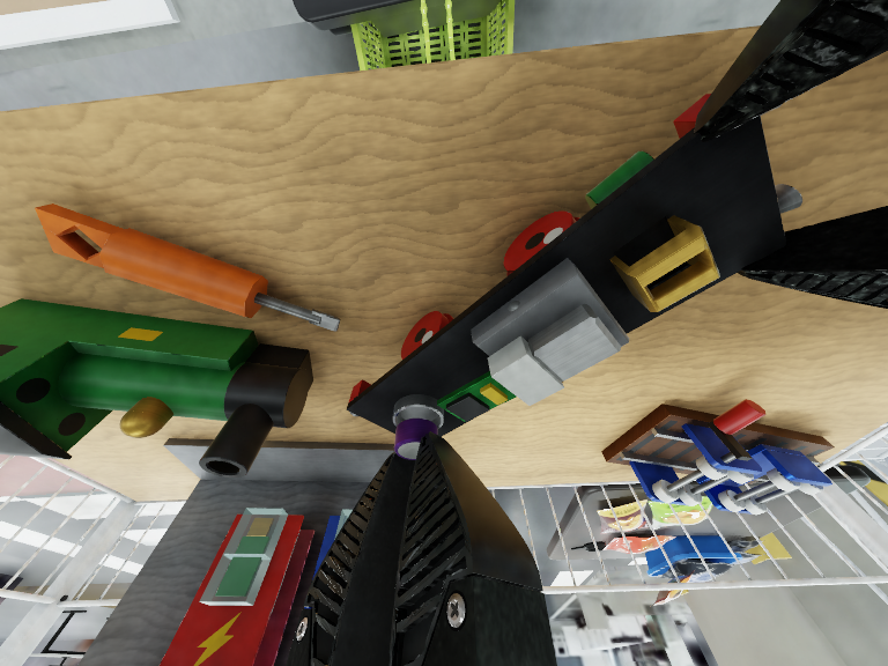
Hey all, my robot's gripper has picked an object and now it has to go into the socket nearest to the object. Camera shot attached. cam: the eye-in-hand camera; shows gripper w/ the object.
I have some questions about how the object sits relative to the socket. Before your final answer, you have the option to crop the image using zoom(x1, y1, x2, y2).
zoom(360, 370, 480, 490)
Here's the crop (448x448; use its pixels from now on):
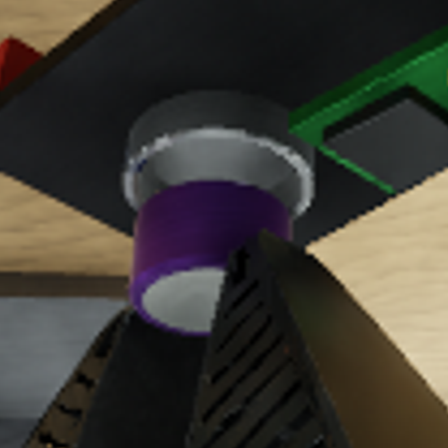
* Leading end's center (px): (214, 218)
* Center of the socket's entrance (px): (218, 189)
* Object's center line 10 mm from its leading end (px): (210, 301)
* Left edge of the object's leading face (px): (136, 216)
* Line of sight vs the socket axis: 56.6°
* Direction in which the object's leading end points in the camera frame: [-0.03, -0.65, 0.76]
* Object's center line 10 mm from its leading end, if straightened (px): (207, 300)
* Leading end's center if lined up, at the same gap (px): (216, 217)
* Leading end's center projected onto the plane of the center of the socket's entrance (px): (216, 189)

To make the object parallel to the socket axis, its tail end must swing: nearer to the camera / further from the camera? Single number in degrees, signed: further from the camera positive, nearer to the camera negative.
-2.0
